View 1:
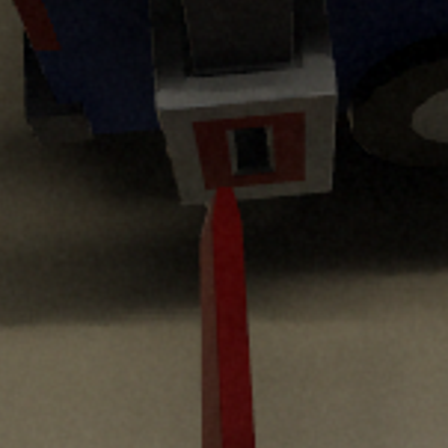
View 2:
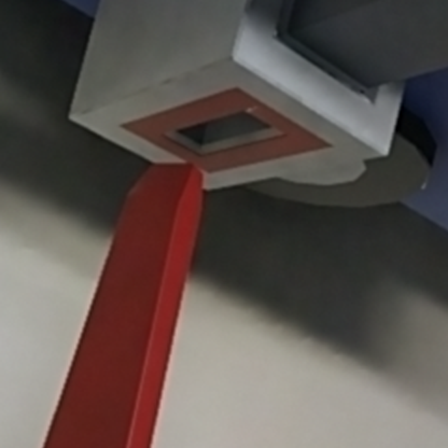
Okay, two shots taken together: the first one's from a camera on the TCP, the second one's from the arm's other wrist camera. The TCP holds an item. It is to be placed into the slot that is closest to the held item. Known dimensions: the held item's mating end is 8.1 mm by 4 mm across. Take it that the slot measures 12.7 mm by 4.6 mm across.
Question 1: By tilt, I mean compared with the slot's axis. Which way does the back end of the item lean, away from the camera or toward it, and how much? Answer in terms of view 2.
Toward the camera, 2 degrees.
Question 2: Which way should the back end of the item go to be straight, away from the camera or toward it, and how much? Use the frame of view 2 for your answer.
Away from the camera, 2 degrees.
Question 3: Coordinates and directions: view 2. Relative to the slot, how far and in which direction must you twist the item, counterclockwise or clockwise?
Twist it 16° counterclockwise.
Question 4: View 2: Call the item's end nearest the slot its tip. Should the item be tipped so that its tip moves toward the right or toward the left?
Its tip should move toward the left.
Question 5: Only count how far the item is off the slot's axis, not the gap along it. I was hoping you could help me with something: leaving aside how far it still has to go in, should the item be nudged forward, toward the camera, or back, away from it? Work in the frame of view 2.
back
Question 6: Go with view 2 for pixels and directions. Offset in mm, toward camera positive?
2.7 mm
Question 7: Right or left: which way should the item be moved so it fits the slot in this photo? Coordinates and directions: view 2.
right
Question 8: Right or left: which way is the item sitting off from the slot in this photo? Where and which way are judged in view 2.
left
